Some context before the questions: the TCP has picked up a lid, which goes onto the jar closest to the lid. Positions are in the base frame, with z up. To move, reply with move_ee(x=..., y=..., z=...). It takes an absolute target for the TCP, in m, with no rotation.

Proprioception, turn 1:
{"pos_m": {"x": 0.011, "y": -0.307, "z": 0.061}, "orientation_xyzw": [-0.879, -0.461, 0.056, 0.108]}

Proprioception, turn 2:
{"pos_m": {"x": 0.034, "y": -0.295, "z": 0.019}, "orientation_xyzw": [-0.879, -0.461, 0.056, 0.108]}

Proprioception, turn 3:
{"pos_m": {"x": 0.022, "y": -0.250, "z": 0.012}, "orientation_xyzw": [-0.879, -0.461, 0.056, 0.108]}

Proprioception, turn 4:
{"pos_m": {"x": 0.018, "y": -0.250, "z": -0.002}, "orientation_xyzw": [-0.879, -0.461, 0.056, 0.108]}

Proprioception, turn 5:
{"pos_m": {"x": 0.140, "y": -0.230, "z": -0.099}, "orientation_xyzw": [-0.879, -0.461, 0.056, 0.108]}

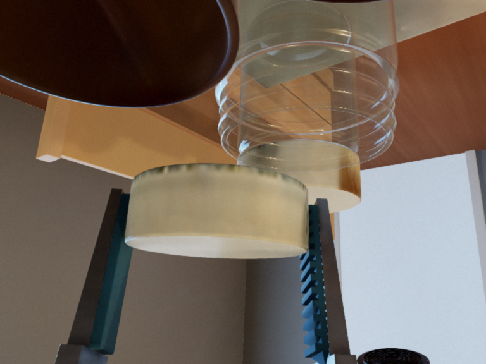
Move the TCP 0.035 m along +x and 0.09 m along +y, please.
move_ee(x=0.175, y=-0.140, z=-0.099)
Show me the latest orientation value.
[-0.879, -0.461, 0.056, 0.108]
